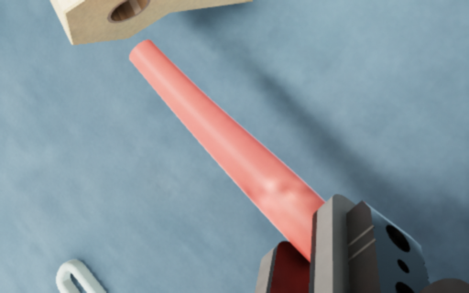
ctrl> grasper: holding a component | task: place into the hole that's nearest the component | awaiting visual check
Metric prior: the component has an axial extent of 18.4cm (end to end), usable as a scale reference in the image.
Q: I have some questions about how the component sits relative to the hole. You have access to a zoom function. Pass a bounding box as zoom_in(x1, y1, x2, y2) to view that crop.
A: zoom_in(70, 0, 290, 220)
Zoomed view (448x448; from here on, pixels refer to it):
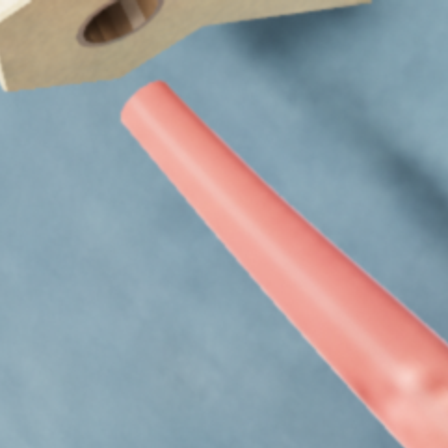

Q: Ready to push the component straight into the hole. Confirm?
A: Not yet. Swing the component's rear end 15.3° left and 6.8° to the far side, pivoting on its leading end. Shift the component 2.2 mm right and 3.3 mm to the near side. Then push it straight in.

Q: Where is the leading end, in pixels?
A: [143, 102]

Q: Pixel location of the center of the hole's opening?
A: [120, 18]

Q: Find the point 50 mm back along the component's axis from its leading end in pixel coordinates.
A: [395, 376]

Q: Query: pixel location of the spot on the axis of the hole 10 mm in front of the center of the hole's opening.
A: [153, 85]

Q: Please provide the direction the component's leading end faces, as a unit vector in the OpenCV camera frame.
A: [-0.67, -0.72, 0.17]

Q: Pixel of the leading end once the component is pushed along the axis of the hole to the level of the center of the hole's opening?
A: [110, 35]

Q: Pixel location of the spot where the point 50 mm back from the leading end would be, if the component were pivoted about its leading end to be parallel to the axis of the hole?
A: [309, 437]
